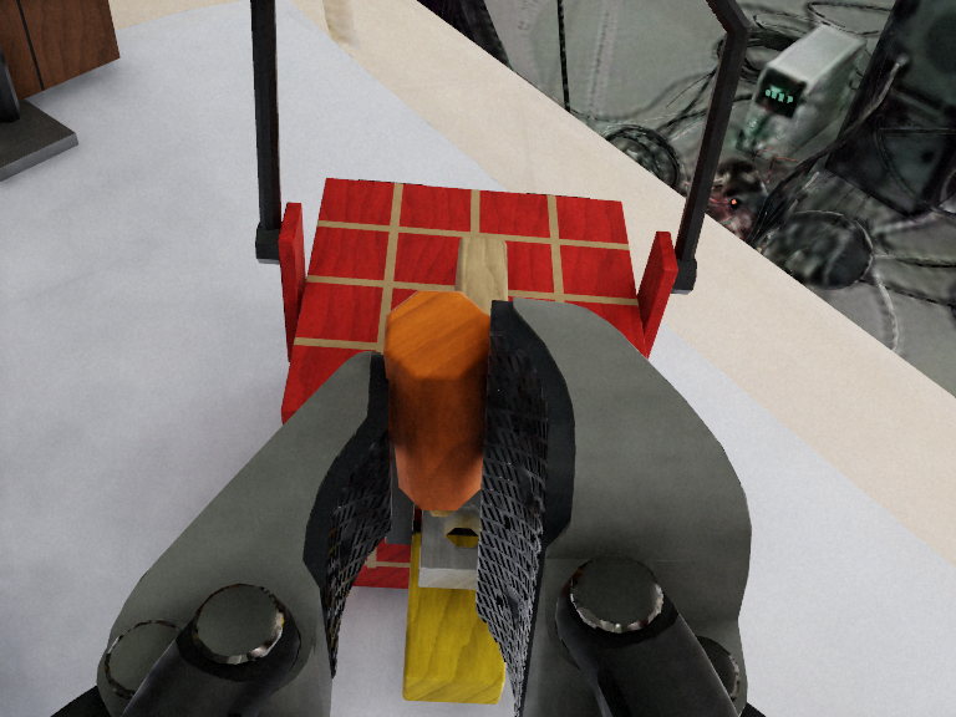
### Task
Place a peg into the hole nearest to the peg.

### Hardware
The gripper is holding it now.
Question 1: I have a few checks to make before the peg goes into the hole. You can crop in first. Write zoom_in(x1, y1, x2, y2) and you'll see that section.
zoom_in(310, 320, 560, 570)
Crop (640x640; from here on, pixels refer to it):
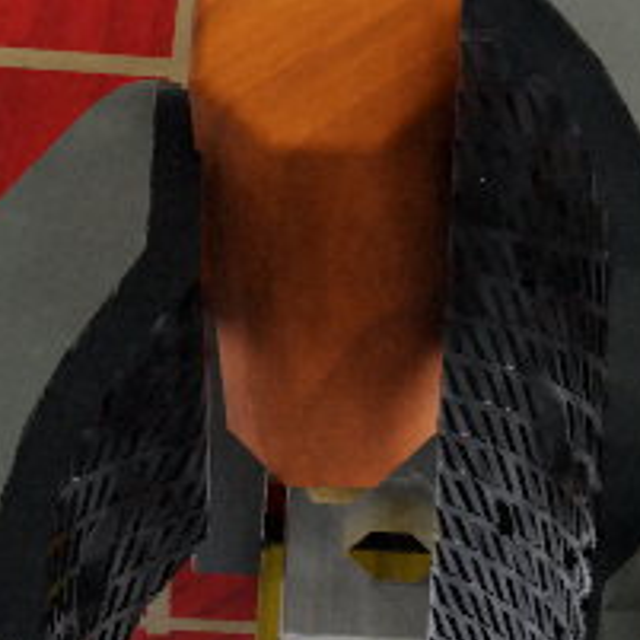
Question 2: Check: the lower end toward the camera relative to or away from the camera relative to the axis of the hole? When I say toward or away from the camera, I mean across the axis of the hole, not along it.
toward
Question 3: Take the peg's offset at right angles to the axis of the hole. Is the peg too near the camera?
Yes
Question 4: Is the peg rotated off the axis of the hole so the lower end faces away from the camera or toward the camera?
away
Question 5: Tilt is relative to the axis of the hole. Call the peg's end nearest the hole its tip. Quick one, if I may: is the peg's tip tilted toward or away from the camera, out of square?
Away
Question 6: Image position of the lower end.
(334, 482)
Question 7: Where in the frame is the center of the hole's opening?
(397, 530)
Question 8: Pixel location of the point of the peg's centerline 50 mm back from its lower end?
(329, 121)
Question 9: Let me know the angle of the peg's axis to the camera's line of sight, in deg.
21°
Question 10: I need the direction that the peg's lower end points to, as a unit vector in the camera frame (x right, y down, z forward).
[-0.03, 0.51, 0.86]
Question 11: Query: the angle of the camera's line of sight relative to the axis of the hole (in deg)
33°
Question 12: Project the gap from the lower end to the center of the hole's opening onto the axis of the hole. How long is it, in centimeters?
0.90 cm
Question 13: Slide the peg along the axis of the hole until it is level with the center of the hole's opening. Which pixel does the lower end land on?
(327, 552)
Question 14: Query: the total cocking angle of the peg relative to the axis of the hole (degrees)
13°
